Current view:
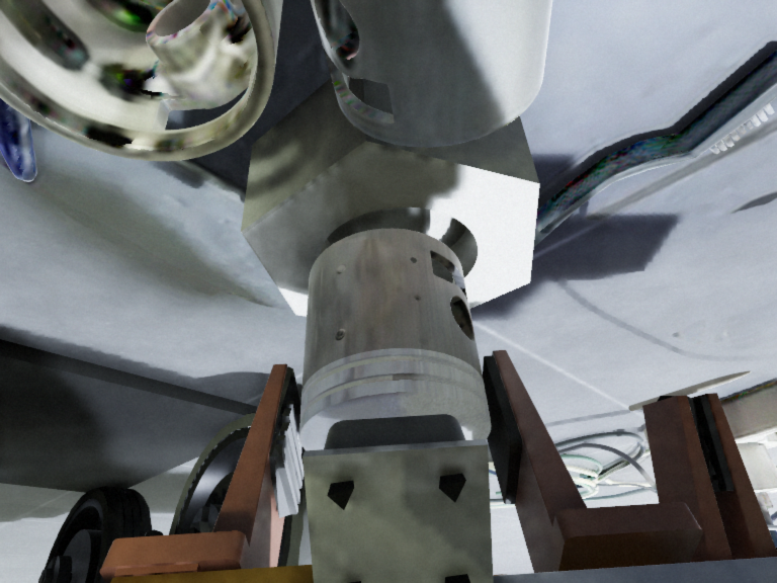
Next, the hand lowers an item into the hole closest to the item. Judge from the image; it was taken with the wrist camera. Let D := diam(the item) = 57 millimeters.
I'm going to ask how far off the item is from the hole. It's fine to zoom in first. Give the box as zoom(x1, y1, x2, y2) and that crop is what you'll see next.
zoom(220, 150, 620, 550)
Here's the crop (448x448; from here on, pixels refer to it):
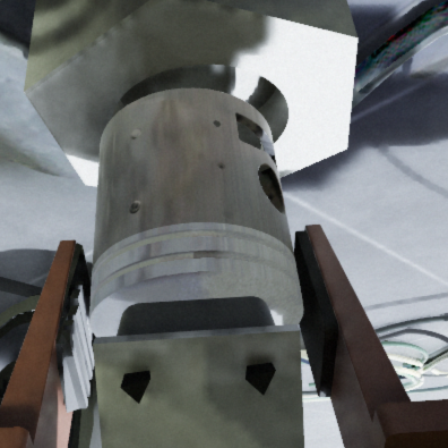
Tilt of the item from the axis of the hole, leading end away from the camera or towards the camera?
away
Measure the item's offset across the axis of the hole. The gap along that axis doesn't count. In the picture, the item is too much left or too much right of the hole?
Too much left
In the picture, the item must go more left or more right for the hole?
More right
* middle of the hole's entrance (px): [200, 124]
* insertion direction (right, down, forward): [-0.05, -0.84, 0.54]
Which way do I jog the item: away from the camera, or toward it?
toward
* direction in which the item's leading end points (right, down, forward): [-0.05, -0.78, 0.63]
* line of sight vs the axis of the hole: 54°
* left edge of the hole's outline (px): [112, 130]
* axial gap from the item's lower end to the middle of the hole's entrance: 5.9 mm
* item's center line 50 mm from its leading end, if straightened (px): [194, 295]
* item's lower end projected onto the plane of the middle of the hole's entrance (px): [185, 135]
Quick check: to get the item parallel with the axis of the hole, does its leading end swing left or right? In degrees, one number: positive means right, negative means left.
0
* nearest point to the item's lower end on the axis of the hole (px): [201, 139]
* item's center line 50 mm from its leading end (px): [194, 288]
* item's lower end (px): [186, 149]
